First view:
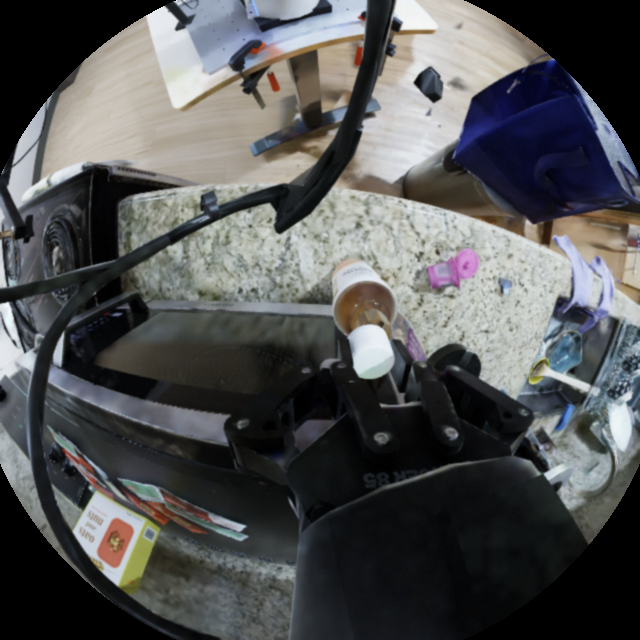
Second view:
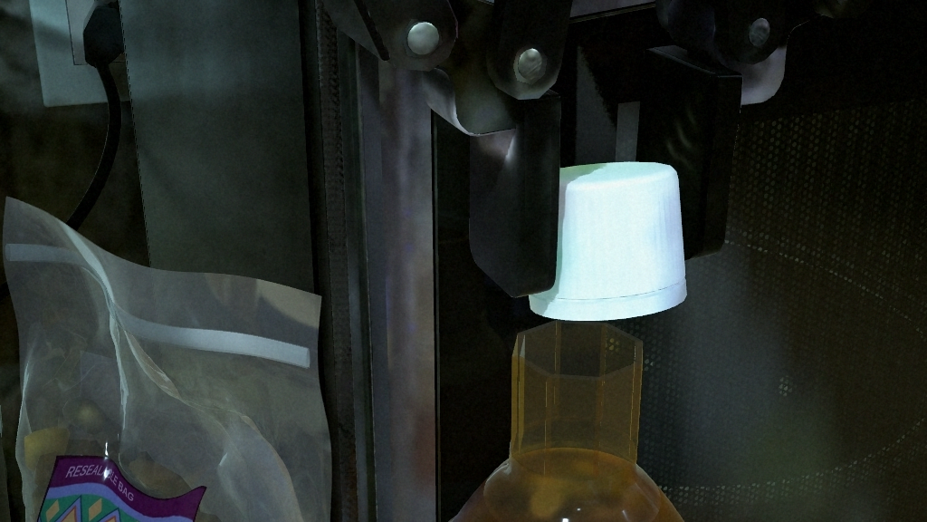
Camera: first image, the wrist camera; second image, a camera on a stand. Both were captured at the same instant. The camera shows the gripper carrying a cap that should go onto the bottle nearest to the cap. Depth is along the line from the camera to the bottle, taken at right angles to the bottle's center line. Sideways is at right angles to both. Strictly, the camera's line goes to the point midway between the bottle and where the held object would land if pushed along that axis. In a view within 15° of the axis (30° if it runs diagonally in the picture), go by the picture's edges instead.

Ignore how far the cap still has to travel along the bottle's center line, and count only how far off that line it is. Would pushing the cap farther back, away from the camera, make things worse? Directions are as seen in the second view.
Yes
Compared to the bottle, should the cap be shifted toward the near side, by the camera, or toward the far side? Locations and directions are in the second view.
Toward the near side, 7 mm.
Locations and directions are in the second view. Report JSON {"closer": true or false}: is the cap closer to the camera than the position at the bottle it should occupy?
{"closer": false}
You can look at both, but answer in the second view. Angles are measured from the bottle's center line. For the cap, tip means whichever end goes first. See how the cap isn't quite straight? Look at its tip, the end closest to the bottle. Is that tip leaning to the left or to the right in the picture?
Right
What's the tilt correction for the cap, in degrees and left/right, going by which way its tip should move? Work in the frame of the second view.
7° left
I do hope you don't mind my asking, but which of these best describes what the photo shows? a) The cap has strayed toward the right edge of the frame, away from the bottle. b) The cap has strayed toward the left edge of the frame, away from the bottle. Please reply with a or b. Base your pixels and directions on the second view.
a
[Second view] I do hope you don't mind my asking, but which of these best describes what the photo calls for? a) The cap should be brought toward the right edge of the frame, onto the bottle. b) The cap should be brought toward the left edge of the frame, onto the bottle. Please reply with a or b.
b
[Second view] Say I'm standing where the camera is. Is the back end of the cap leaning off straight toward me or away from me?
Away
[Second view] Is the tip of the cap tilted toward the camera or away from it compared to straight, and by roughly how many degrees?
Toward the camera, 11°
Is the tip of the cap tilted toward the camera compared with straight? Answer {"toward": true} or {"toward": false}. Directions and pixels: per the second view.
{"toward": true}
